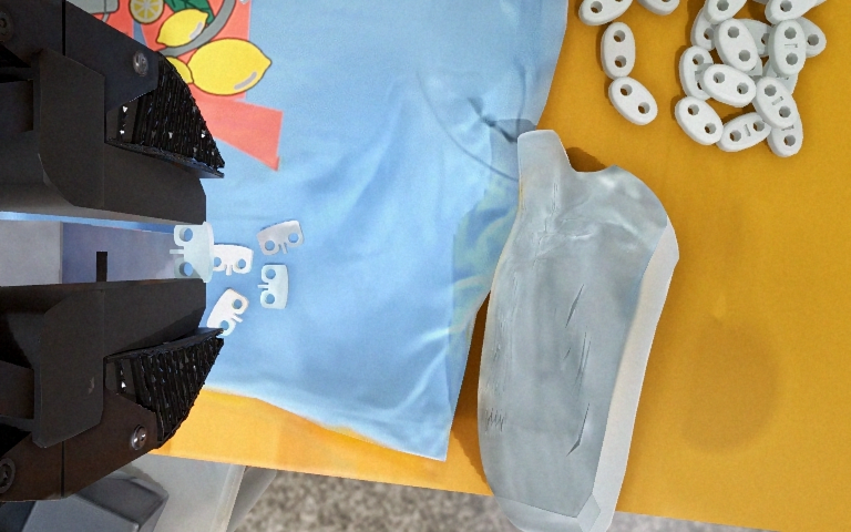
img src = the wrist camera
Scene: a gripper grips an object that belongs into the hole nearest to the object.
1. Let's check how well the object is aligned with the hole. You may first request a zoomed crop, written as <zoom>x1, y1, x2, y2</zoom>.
<zoom>0, 150, 220, 370</zoom>
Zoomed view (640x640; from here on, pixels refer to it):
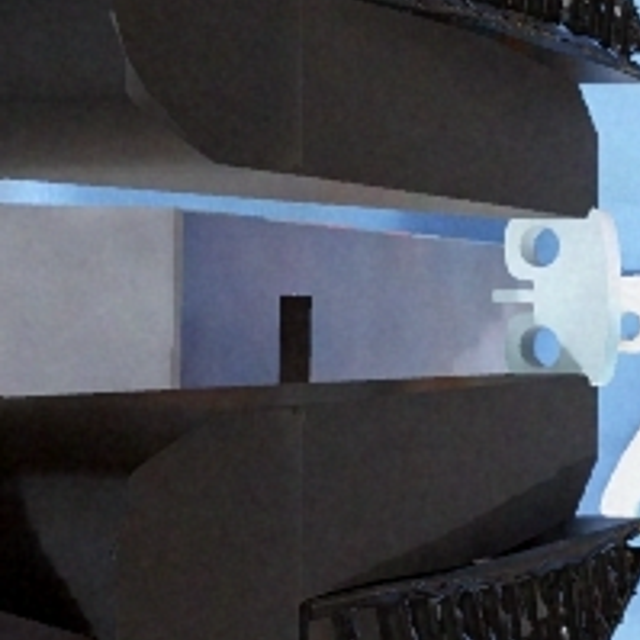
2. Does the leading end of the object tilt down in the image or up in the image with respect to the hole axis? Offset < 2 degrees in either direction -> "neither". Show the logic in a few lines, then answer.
Leading end at (500, 295)
10 mm back along its center line: (593, 296)
If it were straight, that would be at (597, 297)
The difference has a component of 0.6 px up in the image
At about 9.76 px/mm, that's 0.6 / 9.76 = 0.1 mm
Its rear end leans asin(0.1 / 10) = 1° that way, so its leading end points down in the image
So: neither
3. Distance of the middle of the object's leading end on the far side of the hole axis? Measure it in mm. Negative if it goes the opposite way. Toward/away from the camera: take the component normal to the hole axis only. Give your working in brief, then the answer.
Leading end at (500, 295), hole at (294, 395)
Gap along the axis ≈ 24.9 mm
Pushed straight in, it lands at (259, 290)
Its miss has a component of 37.5 px towards the camera
Scale that way ≈ 4.88 px/mm
Offset = 37.5 / 4.88 = 7.7 mm
So: -7.7
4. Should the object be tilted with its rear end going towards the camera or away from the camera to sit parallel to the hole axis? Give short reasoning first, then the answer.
Leading end at (500, 295)
10 mm back along its center line: (593, 296)
If it were straight, that would be at (597, 297)
The difference has a component of 3.3 px towards the camera
At about 3.39 px/mm, that's 3.3 / 3.39 = 1.0 mm
Its rear end leans asin(1.0 / 10) = 6° that way, so its leading end points away from the camera
So: away
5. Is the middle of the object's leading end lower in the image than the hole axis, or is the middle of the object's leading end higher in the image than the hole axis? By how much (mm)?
higher, 10.9 mm
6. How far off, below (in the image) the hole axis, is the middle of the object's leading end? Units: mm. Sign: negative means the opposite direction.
-10.9
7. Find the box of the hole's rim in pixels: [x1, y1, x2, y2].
[276, 294, 311, 498]
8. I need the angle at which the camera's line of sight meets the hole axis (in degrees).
63 degrees
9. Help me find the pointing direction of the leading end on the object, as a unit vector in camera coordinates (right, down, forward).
[-0.99, -0.01, 0.11]
